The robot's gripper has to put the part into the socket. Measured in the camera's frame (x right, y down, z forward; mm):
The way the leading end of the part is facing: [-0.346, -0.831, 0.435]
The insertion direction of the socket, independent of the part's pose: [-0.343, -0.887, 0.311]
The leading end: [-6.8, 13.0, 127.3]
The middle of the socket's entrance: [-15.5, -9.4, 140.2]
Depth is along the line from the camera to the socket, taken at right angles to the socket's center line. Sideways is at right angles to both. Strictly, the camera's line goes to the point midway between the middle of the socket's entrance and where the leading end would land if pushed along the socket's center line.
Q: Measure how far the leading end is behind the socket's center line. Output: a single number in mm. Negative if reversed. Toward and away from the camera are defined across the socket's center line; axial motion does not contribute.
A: -4.7
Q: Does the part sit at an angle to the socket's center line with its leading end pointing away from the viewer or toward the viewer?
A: away
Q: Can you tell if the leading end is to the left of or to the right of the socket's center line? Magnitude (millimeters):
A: 0.4 mm left
